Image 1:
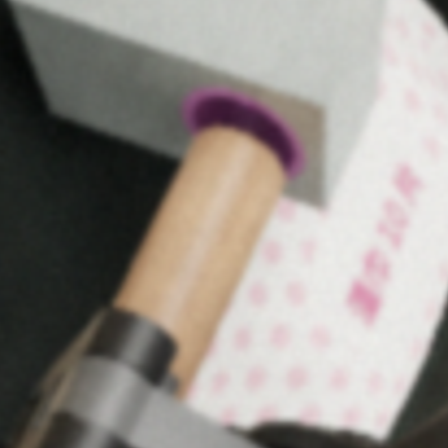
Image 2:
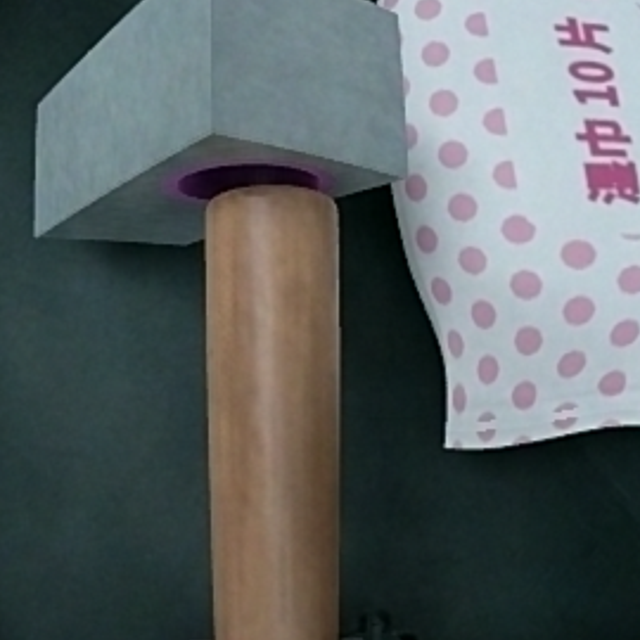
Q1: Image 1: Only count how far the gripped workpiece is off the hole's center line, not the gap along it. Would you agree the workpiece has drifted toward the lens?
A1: No

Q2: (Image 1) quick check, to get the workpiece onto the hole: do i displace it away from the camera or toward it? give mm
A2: toward the camera, 5 mm

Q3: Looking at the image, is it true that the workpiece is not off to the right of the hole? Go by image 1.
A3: No

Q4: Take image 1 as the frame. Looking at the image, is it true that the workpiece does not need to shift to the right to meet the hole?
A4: Yes

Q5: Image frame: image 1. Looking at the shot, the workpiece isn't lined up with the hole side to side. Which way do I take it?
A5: Left
